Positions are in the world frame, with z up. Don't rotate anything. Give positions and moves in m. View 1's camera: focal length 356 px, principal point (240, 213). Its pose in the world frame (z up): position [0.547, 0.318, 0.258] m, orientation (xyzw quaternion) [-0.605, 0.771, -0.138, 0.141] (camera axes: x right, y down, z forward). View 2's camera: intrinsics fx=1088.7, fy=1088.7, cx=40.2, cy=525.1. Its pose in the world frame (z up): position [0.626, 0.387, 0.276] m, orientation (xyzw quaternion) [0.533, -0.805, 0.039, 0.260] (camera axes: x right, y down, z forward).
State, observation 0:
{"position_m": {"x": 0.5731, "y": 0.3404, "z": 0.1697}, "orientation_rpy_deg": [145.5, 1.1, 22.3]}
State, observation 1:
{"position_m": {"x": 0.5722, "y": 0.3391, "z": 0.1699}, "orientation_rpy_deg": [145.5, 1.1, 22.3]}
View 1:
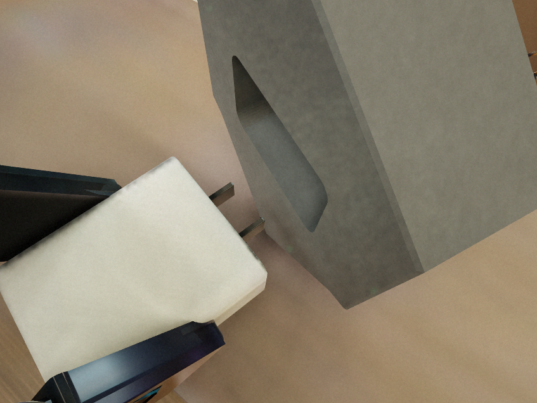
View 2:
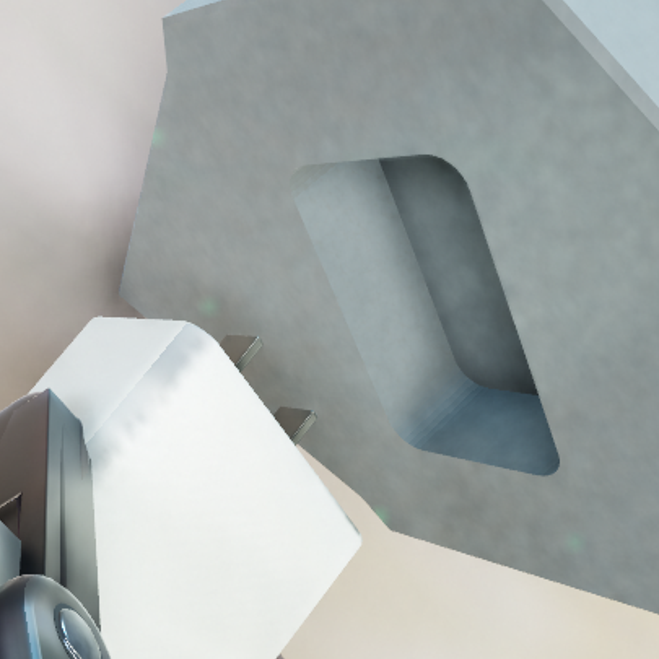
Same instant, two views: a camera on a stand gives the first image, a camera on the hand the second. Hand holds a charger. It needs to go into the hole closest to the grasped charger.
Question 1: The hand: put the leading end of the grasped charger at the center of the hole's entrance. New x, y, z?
{"x": 0.5768, "y": 0.3315, "z": 0.1873}

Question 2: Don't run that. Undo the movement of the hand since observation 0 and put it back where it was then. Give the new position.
{"x": 0.5731, "y": 0.3404, "z": 0.1697}
